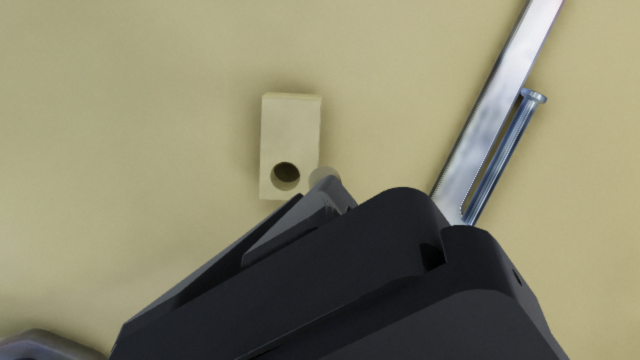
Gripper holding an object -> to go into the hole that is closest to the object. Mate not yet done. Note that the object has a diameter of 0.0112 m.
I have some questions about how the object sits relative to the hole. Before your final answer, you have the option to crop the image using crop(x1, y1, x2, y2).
crop(240, 70, 430, 260)
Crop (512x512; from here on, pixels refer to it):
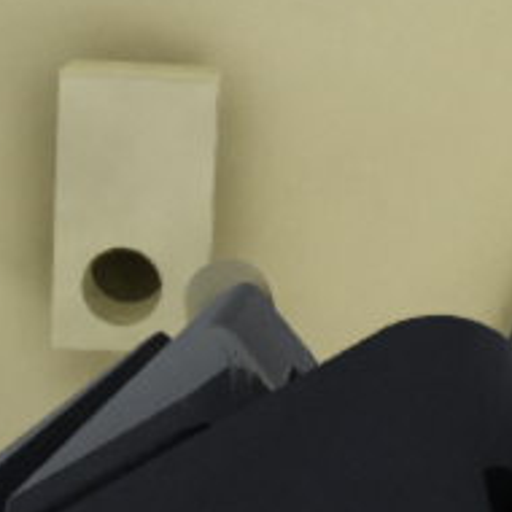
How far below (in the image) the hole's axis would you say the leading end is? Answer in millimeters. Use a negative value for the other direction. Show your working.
Leading end at (227, 297), hole at (121, 287)
Gap along the axis ≈ 28.8 mm
Pushed straight in, it lands at (228, 252)
Its miss has a component of 34.5 px toward the top of the picture
Scale that way ≈ 6.69 px/mm
Offset = 34.5 / 6.69 = 5.2 mm
Answer: -5.2
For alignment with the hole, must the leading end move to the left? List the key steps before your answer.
Leading end at (227, 297), hole at (121, 287)
Gap along the axis ≈ 28.8 mm
Pushed straight in, it lands at (228, 252)
Its miss has a component of 107.4 px to the right
Scale that way ≈ 6.83 px/mm
Offset = 107.4 / 6.83 = 15.7 mm
Answer: Yes
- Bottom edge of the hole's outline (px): (122, 326)
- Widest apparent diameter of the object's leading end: 87 px
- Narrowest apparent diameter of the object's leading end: 77 px
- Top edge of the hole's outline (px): (121, 247)
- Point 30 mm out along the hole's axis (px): (104, 338)
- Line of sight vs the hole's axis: 13 degrees
